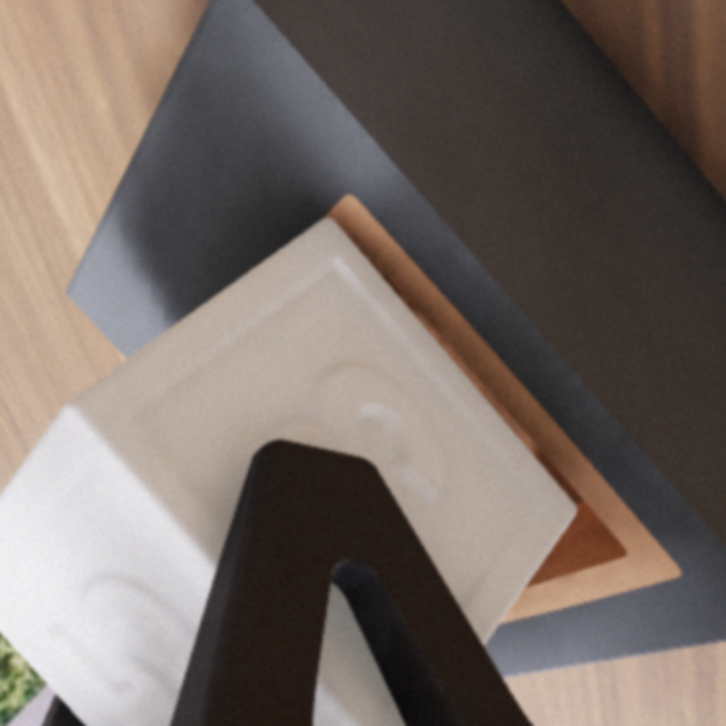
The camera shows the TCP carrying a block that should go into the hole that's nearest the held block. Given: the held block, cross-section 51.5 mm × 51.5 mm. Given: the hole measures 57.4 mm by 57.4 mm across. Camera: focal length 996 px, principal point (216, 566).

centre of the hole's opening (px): (387, 465)
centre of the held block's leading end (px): (348, 445)
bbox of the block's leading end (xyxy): [165, 210, 584, 619]
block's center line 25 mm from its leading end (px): (254, 537)
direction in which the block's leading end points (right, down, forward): [0.59, -0.58, 0.57]
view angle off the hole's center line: 55 deg
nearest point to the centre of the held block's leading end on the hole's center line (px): (361, 494)
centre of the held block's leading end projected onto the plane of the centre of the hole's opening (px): (375, 416)
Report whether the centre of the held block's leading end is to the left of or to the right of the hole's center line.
left
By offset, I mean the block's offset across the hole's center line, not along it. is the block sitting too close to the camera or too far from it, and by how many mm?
too close to the camera, 7 mm
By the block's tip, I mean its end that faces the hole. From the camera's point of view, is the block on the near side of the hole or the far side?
The near side.
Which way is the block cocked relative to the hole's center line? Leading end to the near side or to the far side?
far side
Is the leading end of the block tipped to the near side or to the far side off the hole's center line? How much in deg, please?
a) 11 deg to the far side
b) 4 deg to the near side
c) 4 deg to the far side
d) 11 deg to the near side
a
